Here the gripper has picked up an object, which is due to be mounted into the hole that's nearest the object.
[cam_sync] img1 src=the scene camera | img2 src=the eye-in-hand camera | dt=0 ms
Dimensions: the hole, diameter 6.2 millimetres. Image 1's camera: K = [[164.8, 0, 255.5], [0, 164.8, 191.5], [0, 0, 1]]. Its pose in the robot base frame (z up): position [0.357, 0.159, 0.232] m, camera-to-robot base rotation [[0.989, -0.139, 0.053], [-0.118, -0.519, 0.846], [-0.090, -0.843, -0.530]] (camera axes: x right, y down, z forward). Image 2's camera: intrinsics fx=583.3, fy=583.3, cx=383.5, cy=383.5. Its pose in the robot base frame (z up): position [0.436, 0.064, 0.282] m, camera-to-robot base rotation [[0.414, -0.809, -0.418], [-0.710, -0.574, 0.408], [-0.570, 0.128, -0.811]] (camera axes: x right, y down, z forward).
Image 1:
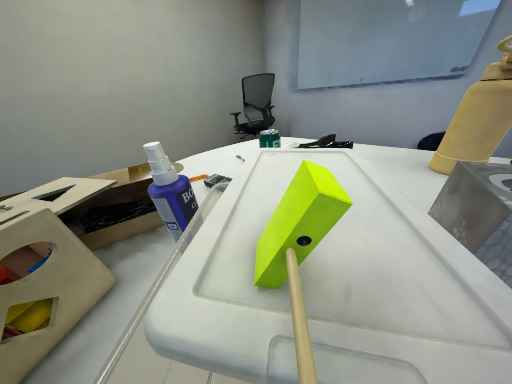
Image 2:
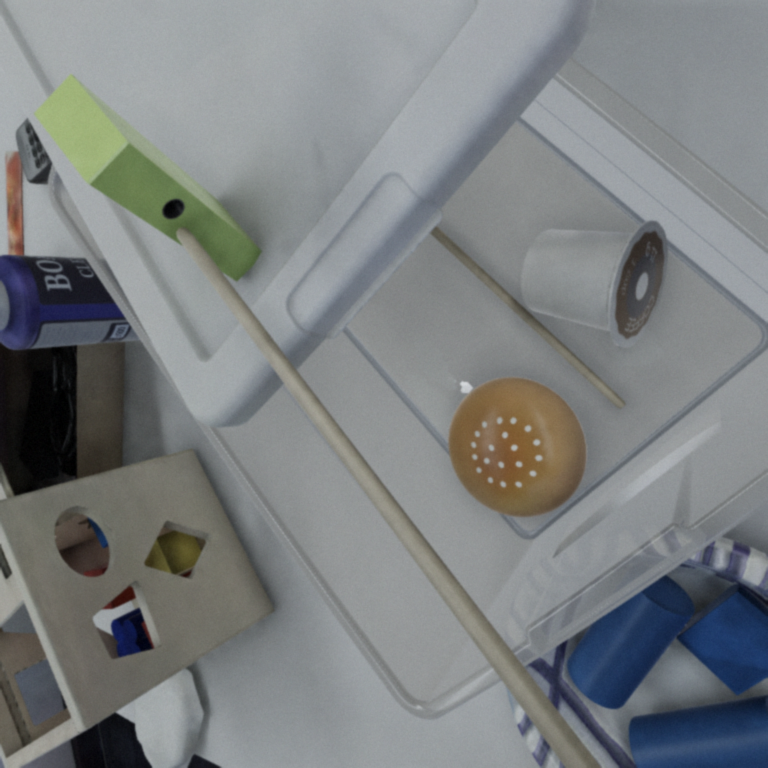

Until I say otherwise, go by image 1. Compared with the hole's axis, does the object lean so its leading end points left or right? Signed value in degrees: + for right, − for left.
0
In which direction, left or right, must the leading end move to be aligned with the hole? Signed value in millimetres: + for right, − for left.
7
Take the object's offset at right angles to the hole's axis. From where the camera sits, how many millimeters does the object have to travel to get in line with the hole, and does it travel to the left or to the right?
7 mm, to the right
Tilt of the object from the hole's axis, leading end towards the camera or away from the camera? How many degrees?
3° away
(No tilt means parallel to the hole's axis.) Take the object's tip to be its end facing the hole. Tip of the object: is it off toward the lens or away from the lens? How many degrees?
Away from the lens, 3°
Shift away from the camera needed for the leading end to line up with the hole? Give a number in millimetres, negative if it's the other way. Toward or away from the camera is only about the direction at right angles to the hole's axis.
-4
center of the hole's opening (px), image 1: [304, 240]
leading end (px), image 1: [290, 250]
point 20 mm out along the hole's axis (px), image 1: [314, 284]
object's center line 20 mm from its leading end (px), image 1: [296, 293]
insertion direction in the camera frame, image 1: [0.06, -0.54, 0.84]
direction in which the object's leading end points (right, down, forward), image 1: [0.07, -0.50, 0.86]
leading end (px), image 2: [181, 231]
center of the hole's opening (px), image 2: [173, 209]
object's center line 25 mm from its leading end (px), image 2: [221, 284]
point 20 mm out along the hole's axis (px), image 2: [208, 251]
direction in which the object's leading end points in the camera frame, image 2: [-0.59, -0.72, 0.36]
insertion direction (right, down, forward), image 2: [-0.62, -0.71, 0.33]
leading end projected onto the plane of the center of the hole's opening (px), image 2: [178, 228]
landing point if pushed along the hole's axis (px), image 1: [289, 247]
